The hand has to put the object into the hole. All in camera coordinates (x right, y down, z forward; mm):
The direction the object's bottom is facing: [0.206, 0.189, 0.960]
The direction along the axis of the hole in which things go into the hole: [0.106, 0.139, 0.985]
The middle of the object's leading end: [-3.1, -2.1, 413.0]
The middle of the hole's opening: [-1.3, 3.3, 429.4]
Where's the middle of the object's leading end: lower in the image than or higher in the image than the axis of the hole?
Higher
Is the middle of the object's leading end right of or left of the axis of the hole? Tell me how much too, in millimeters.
0.0 mm
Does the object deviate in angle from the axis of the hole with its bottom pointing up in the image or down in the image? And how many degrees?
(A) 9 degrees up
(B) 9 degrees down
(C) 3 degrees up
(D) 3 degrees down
D
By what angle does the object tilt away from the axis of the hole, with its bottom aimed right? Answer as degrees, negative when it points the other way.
6
